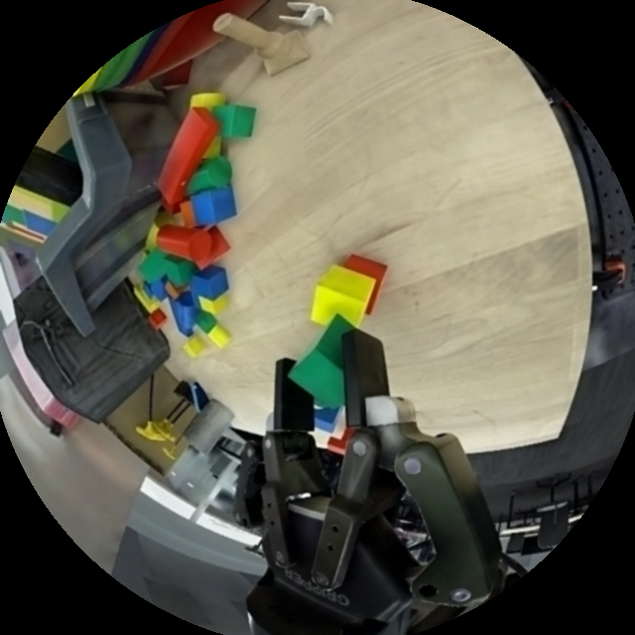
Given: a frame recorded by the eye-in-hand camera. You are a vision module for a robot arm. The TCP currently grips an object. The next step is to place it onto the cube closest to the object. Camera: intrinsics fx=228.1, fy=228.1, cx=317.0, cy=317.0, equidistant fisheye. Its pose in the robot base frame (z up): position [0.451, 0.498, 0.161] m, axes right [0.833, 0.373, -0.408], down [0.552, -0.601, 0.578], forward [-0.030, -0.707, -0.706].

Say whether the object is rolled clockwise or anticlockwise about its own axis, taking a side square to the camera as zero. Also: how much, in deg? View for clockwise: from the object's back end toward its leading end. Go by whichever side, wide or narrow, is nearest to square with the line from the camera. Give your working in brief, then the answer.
Across its leading end, its midline runs from (323, 327) to (364, 360)
Square to the camera, that would run from (320, 332) to (368, 356)
So it's rolled about 17° clockwise
=> 17° clockwise
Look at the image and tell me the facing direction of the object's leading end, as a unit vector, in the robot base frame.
[0.01, -0.07, -1.00]
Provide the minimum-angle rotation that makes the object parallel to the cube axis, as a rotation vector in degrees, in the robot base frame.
[4, 1, 0]
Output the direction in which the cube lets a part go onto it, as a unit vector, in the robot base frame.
[0.00, 0.00, -1.00]
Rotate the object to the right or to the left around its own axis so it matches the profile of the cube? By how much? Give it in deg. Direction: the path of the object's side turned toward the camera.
22° left
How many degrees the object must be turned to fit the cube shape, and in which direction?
22° counterclockwise
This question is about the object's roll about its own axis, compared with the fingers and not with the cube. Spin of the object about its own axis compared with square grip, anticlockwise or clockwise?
anticlockwise
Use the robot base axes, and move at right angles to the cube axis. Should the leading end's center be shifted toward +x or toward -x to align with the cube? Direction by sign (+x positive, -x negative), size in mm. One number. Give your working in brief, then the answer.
Move to the right ≈ -13.2 mm, along [0.99, 0.11, 0.00]
Move further from the camera ≈ -1.7 mm, along [0.11, -0.99, 0.00]
x: -13.2 × 0.99 + -1.7 × 0.11 = -13.3 mm
=> -13.3
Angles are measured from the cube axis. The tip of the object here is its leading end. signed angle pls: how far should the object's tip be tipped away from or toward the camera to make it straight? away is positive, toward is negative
-4°
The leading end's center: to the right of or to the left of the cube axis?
right
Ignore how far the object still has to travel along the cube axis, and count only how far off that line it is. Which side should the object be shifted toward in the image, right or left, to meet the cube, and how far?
Left, 13.2 mm
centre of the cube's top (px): (335, 312)
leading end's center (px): (344, 344)
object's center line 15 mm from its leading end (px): (335, 363)
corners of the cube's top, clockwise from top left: (315, 283), (365, 302), (353, 338), (310, 320)
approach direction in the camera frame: [0.41, -0.58, 0.71]
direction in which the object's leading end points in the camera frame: [0.39, -0.53, 0.75]
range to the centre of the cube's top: 13.6 cm
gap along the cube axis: 17.8 mm
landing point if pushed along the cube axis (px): (353, 324)
